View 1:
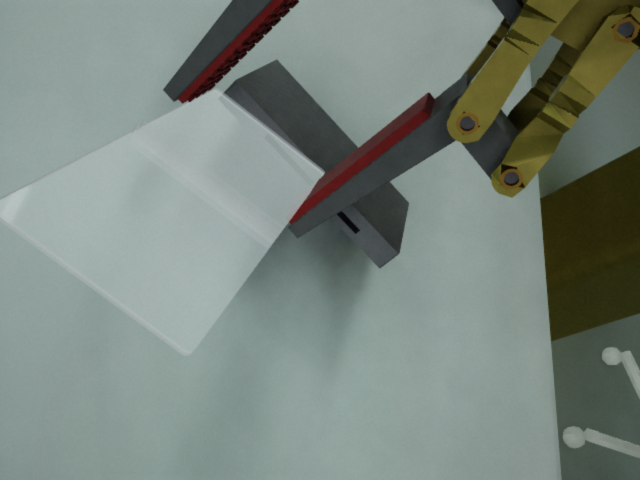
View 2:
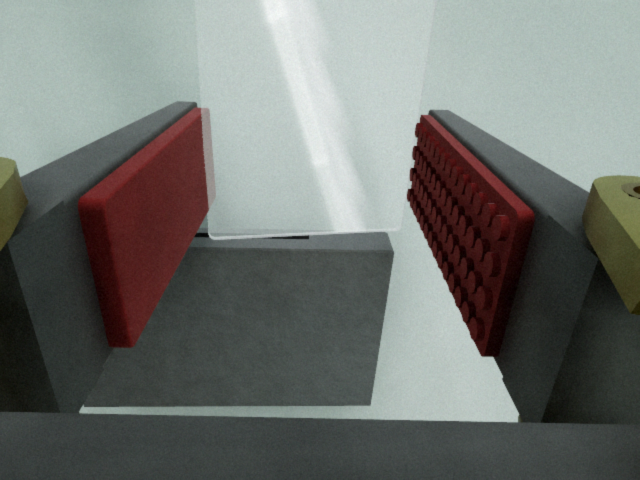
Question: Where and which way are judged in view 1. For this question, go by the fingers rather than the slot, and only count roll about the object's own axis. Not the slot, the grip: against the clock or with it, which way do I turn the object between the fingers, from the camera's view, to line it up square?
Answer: with

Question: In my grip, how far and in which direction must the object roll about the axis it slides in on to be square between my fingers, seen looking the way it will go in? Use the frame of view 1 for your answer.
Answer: 13° clockwise

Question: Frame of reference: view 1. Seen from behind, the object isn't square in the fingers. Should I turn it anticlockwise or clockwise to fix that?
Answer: clockwise

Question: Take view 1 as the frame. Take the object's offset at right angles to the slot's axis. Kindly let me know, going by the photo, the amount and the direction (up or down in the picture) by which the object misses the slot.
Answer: Up, 19.6 mm

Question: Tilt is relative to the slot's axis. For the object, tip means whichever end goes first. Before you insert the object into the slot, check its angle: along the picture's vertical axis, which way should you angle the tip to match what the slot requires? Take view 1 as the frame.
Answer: Down

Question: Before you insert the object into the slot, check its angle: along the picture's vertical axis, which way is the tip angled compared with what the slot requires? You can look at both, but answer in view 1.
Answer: Up

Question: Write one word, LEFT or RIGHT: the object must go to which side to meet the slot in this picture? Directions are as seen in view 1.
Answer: RIGHT

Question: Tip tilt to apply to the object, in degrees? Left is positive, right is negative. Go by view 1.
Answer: +3°

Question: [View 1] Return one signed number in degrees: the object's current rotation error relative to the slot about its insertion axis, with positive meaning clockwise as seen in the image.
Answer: -10

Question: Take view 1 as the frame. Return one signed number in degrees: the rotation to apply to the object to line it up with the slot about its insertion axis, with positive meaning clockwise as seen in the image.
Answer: 10

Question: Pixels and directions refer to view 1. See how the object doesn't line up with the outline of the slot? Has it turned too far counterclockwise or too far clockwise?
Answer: counterclockwise
